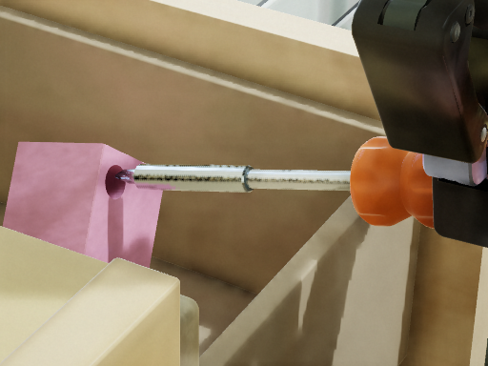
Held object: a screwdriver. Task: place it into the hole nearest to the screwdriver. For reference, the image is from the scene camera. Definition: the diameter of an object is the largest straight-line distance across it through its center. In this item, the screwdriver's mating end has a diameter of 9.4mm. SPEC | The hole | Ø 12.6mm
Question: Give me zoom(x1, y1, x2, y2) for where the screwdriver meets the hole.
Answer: zoom(90, 120, 190, 220)
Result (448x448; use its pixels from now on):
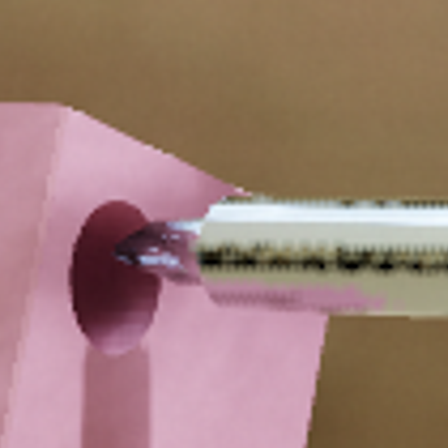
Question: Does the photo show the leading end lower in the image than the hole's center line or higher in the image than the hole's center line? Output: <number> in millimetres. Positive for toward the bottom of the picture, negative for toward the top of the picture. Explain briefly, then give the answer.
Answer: Leading end at (116, 251), hole at (115, 277)
Gap along the axis ≈ 0.3 mm
Pushed straight in, it lands at (113, 250)
Its miss has a component of 26.3 px toward the top of the picture
Scale that way ≈ 12.3 px/mm
Offset = 26.3 / 12.3 = 2.1 mm
Answer: -2.1
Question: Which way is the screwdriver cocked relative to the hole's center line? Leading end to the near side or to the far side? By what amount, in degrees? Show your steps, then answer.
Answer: If it were straight, the screwdriver would be seen about 54° from end-on
It's seen about 54° from end-on
Its back end leans 54 - 54 = 0°
Answer: 0°
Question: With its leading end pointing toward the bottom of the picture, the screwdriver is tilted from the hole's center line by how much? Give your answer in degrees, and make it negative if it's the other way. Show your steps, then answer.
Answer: Leading end at (116, 251)
30 mm back along its center line: (421, 257)
If it were straight, that would be at (423, 261)
The difference has a component of 4.0 px toward the top of the picture
At about 12.62 px/mm, that's 4.0 / 12.62 = 0.3 mm
Its back end leans asin(0.3 / 30) = 1° that way, so its leading end points toward the bottom of the picture
Answer: 1
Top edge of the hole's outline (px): (118, 199)
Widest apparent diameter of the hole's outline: 155 px
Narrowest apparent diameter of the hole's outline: 91 px
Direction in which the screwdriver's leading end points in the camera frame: [-0.85, -0.02, 0.53]
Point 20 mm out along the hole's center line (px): (318, 284)
